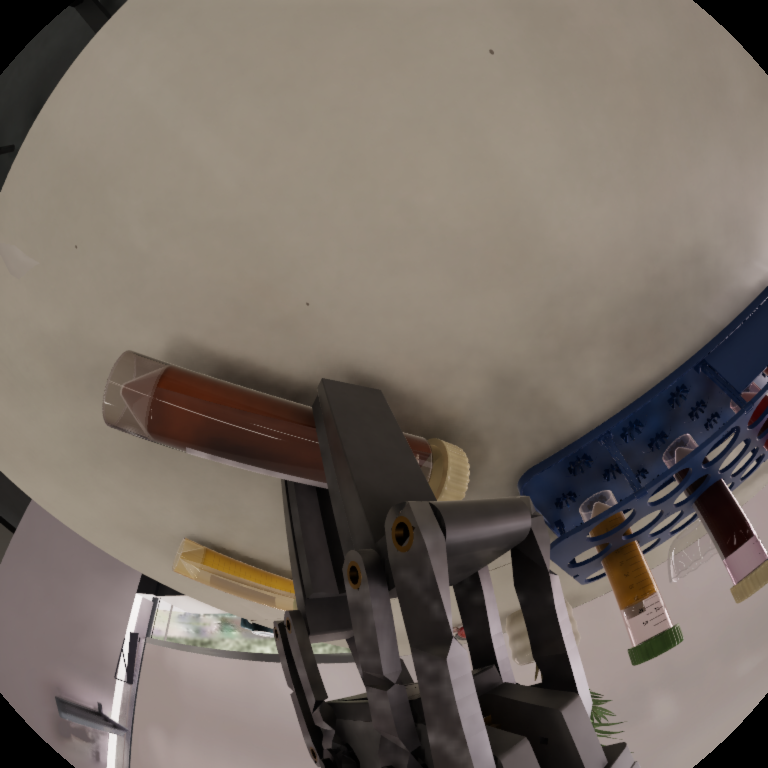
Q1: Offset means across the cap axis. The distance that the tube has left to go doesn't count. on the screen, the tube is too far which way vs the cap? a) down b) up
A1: b

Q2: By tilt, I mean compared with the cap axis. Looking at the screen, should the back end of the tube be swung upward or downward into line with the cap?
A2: upward

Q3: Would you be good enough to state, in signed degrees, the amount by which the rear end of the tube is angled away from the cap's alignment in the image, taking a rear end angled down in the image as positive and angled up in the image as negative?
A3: +5.5°

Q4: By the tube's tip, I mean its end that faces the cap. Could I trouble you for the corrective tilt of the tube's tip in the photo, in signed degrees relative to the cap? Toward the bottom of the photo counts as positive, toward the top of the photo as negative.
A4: +5.5°

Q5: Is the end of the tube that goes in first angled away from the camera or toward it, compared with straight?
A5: away

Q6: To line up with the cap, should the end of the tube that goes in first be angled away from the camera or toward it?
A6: toward

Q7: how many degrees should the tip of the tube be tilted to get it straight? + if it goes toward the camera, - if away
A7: +3.0°
